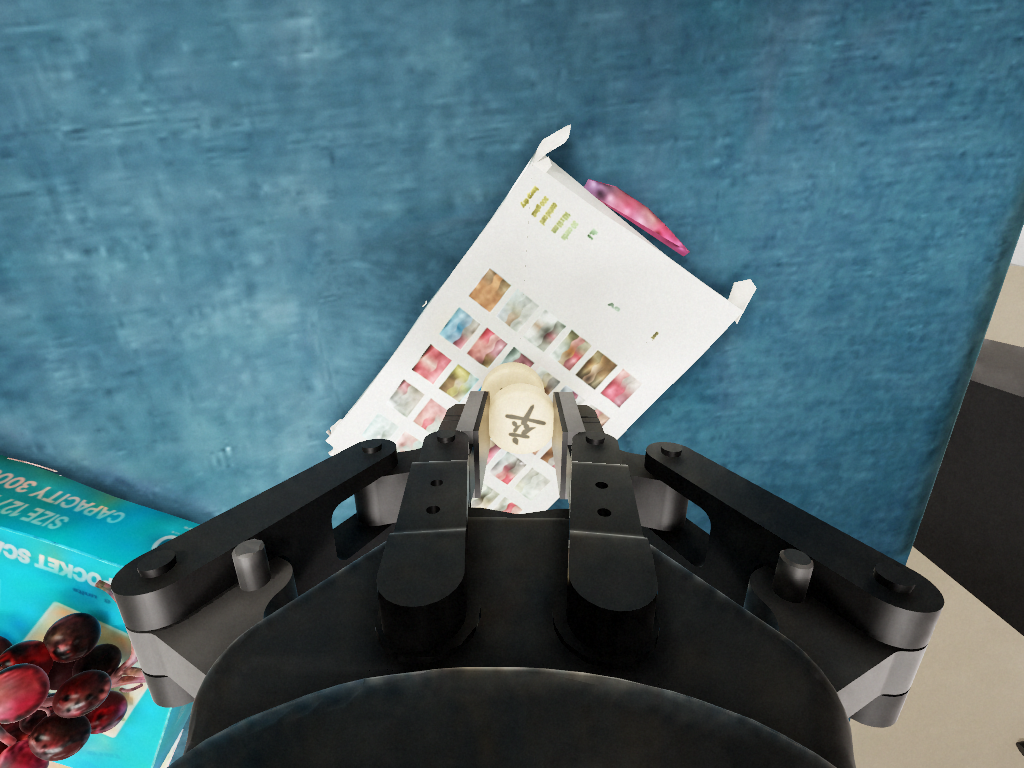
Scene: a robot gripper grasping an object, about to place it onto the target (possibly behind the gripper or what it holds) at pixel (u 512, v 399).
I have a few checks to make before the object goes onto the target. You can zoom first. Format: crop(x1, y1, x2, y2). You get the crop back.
crop(430, 320, 590, 480)
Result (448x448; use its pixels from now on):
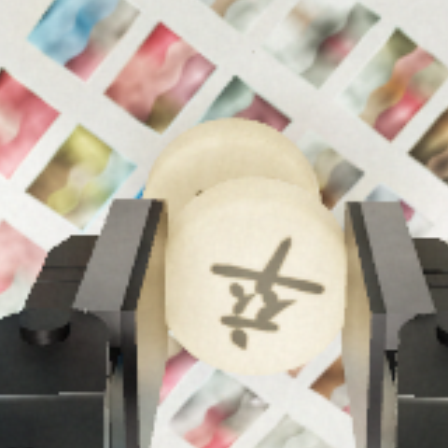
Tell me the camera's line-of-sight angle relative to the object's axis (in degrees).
24
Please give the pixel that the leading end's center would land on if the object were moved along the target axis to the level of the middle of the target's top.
[255, 249]
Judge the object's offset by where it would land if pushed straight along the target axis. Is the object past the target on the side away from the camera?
Yes
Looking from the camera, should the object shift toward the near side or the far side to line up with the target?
Near side
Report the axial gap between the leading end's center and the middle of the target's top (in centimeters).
0.46
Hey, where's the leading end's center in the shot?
[255, 261]
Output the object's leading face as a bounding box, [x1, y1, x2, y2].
[162, 174, 348, 345]
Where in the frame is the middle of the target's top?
[230, 223]
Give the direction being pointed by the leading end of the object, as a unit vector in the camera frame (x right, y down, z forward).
[0.03, -0.34, 0.94]
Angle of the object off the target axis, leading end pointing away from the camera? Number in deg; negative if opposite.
-1
